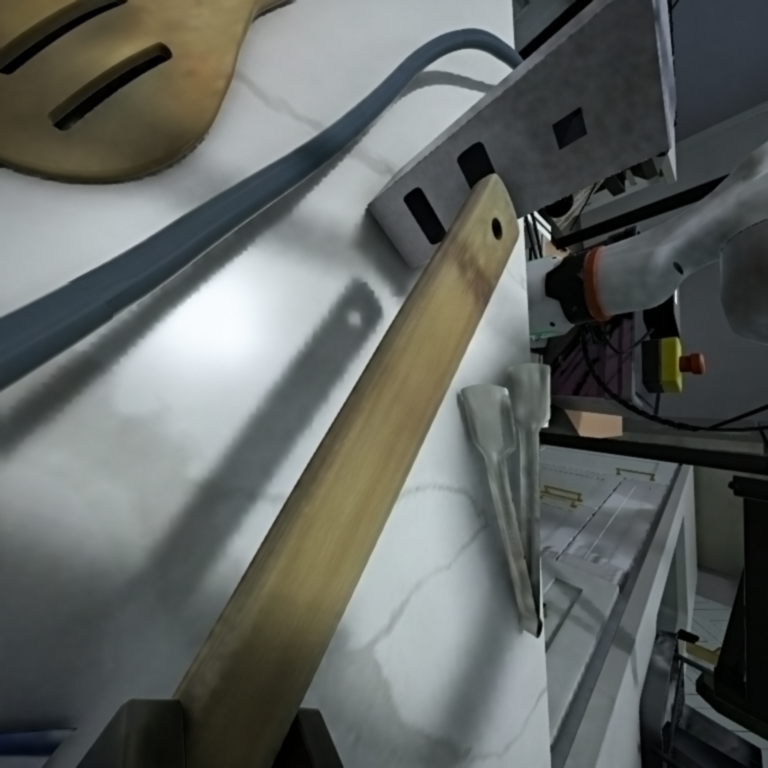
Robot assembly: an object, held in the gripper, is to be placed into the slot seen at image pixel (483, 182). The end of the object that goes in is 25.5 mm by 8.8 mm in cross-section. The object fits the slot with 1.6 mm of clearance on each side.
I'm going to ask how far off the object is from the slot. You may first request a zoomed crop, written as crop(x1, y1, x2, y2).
crop(310, 40, 710, 440)
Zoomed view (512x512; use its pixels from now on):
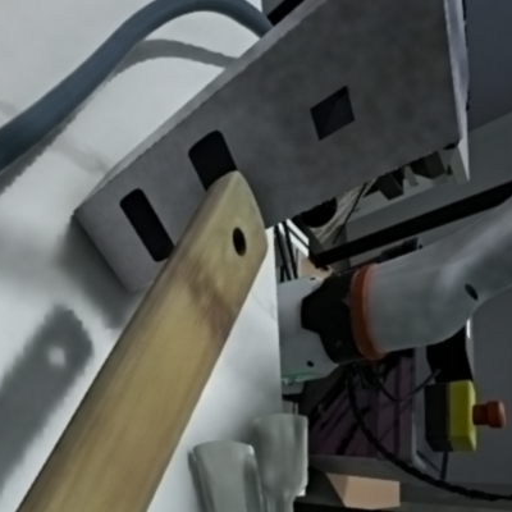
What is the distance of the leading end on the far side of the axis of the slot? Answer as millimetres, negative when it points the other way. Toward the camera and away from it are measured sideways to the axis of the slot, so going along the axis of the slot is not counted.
-7.1
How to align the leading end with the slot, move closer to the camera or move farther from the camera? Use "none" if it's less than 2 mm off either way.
farther
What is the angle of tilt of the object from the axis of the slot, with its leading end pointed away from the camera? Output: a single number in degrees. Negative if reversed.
0
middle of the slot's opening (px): (221, 182)
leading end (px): (244, 209)
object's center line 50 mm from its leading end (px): (183, 321)
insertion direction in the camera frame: [0.46, -0.79, 0.41]
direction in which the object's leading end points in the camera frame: [0.45, -0.79, 0.41]
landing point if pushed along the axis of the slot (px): (261, 177)
